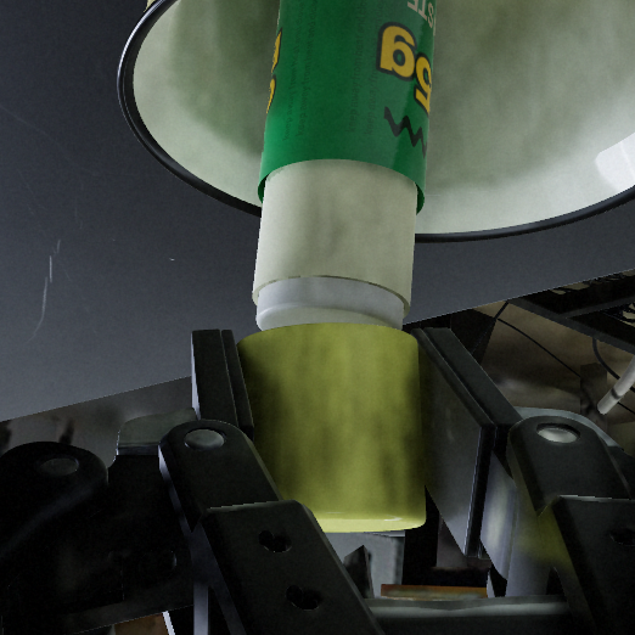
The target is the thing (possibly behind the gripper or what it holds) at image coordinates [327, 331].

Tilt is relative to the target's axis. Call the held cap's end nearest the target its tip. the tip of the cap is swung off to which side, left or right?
left
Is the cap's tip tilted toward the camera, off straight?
Yes.
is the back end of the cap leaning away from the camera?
yes
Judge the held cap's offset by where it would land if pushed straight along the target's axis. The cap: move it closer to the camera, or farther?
Farther
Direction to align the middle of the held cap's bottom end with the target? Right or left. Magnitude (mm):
Right, 0.1 mm
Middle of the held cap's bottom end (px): [325, 346]
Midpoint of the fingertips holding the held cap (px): [317, 381]
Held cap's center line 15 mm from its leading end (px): [327, 434]
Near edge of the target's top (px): [329, 306]
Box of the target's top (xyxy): [256, 306, 401, 353]
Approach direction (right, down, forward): [0.14, -0.94, 0.30]
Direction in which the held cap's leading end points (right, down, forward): [0.01, -0.96, 0.27]
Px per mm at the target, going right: 5.9
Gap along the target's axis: 3.5 mm
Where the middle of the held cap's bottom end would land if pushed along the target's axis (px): [327, 326]
